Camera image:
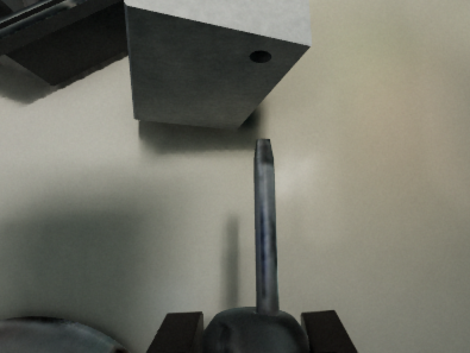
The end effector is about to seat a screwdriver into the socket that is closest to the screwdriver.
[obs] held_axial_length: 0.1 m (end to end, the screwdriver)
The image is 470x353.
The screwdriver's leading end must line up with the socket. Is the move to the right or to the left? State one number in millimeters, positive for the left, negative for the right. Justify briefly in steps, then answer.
Leading end at (263, 139), socket at (260, 56)
Gap along the axis ≈ 25.2 mm
Pushed straight in, it lands at (261, 51)
Its miss has a component of 1.5 px to the right
Scale that way ≈ 3.58 px/mm
Offset = 1.5 / 3.58 = 0.4 mm
So: 0.4
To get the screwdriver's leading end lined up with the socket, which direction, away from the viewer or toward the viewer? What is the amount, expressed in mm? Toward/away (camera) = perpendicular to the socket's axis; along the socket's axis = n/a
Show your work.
Leading end at (263, 139), socket at (260, 56)
Gap along the axis ≈ 25.2 mm
Pushed straight in, it lands at (261, 51)
Its miss has a component of 5.1 px toward the viewer
Scale that way ≈ 2.02 px/mm
Offset = 5.1 / 2.02 = 2.5 mm
So: 2.5 mm away
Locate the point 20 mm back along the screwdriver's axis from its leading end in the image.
(264, 221)
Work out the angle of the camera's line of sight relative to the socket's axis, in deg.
58
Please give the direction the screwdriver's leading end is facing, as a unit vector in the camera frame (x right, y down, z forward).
[-0.01, -0.97, 0.23]
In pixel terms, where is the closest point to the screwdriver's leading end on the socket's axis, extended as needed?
(261, 142)
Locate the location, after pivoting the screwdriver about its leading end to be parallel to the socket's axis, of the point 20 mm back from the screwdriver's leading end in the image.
(264, 221)
